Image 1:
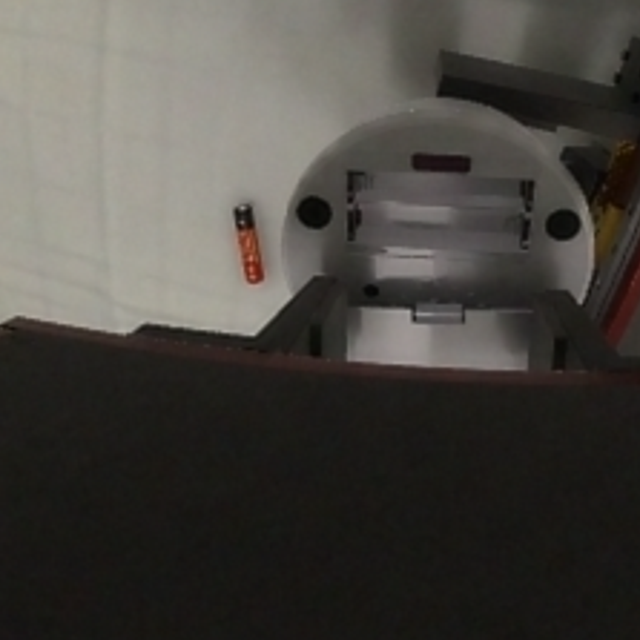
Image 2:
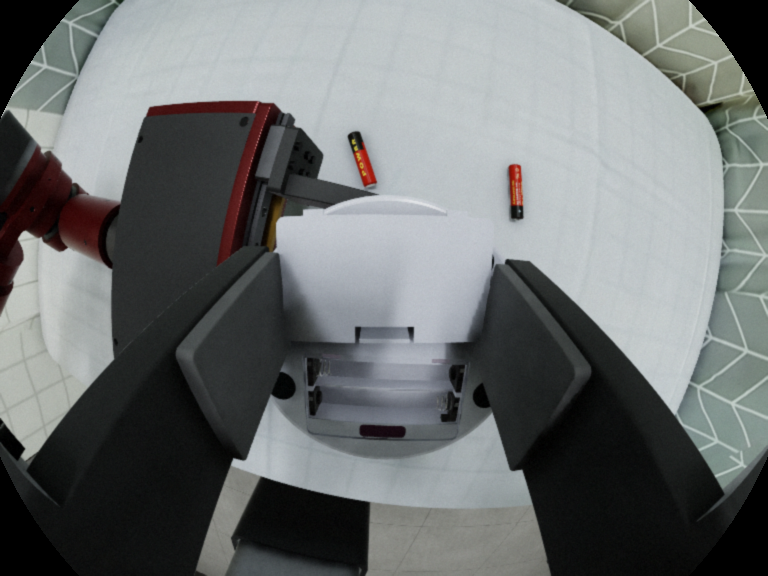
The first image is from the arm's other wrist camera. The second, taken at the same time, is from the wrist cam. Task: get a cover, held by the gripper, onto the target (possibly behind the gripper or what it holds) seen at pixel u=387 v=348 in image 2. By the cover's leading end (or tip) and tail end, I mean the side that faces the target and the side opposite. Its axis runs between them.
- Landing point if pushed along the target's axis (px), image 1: [440, 296]
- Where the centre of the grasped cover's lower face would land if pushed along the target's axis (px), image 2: [384, 316]
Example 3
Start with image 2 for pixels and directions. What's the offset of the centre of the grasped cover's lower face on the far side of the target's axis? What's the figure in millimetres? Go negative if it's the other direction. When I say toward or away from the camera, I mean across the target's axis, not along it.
-9.4
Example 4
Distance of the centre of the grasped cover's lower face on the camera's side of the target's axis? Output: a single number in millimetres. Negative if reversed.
+9.4
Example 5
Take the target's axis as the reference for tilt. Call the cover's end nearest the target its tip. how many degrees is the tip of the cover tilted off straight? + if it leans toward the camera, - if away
+6°
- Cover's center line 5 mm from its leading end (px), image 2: [384, 328]
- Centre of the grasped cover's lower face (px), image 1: [439, 306]
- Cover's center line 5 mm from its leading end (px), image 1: [438, 315]
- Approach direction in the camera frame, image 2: [-0.01, -0.14, 0.99]
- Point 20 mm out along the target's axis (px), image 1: [432, 312]
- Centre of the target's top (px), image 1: [435, 267]
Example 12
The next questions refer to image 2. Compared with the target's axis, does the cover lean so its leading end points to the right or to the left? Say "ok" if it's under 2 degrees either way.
ok
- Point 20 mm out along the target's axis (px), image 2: [389, 379]
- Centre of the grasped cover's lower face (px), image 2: [384, 321]
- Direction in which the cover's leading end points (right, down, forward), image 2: [-0.01, -0.25, 0.97]
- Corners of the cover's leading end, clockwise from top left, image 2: [361, 316], [407, 316], [407, 325], [361, 325]
